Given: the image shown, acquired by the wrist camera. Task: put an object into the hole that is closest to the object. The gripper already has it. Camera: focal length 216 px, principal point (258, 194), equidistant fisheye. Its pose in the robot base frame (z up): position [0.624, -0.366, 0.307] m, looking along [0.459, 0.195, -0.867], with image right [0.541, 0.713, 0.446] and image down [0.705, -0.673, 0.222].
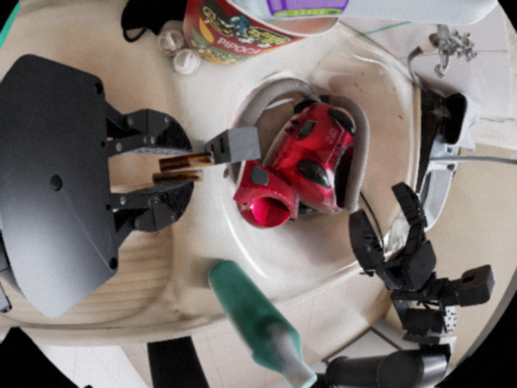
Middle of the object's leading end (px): (213, 158)
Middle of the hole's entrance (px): (212, 149)
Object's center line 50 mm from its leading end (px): (163, 165)
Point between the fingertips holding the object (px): (180, 167)
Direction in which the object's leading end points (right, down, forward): [0.90, -0.17, 0.41]
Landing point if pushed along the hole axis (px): (215, 157)
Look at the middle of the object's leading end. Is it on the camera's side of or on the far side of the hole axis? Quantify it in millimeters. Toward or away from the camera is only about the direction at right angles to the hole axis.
Can't tell exactly from this view: probably between 17 mm to the camera's side and 1 mm to the far side. A closer look or another angle would help.
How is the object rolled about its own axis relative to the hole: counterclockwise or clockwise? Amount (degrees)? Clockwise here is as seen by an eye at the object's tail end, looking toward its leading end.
Can't tell exactly from this view: somewhere between 26° clockwise and 13° counterclockwise. I'd look again from closer, or from another side.
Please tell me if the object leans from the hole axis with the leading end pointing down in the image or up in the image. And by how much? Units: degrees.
Down, 1°
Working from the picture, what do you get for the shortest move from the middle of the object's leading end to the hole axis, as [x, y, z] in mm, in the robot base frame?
[-6.5, 4.2, -8.4]
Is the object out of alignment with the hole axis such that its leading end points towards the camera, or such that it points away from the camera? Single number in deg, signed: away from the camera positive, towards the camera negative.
-1
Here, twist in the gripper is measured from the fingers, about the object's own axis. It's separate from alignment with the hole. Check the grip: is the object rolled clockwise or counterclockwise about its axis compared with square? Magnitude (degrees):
Hard to tell from this view: probably between 19° clockwise and 20° counterclockwise. I'd look again from closer, or from another side.
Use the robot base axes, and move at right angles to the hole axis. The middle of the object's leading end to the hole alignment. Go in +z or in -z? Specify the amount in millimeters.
Unclear from this view: probably between 15 mm -z and 3 mm +z. A closer look or another angle would help.
